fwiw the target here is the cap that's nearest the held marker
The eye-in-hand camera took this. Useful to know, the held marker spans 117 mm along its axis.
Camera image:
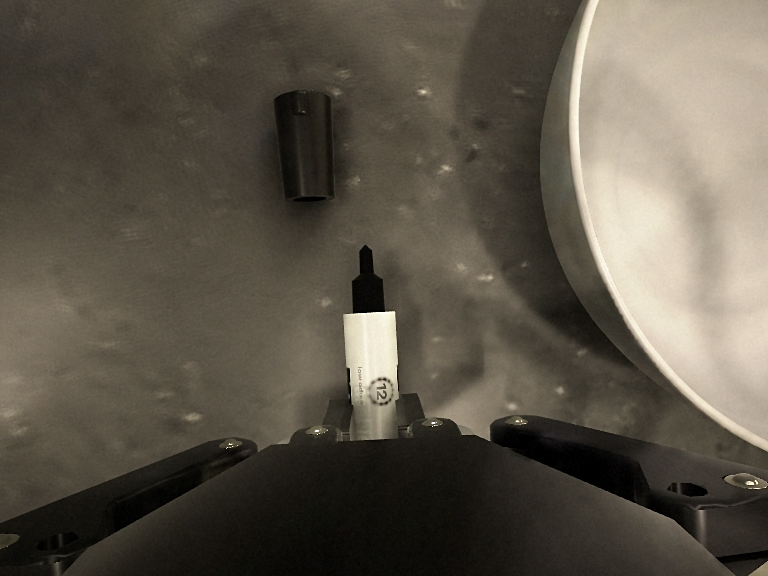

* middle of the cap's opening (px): (309, 199)
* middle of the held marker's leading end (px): (365, 244)
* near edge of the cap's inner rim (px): (308, 196)
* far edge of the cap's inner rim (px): (310, 201)
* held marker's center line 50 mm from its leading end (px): (374, 408)
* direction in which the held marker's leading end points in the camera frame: [-0.06, -1.00, 0.05]
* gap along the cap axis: 16.1 mm
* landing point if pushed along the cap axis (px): (361, 191)
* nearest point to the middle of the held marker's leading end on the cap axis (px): (313, 249)
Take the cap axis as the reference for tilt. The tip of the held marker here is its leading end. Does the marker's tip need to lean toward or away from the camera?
It needs to lean toward the camera.
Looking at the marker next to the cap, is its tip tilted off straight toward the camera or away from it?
Its tip is tilted off away from the camera.
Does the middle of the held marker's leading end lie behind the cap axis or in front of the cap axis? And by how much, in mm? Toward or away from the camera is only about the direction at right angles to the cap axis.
in front, 8.7 mm
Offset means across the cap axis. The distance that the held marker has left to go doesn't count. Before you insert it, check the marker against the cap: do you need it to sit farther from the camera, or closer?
Farther
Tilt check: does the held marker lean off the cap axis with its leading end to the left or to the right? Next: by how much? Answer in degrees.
right, 1°
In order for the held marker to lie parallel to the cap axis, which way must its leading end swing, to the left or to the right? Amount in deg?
left, 1°
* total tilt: 4°
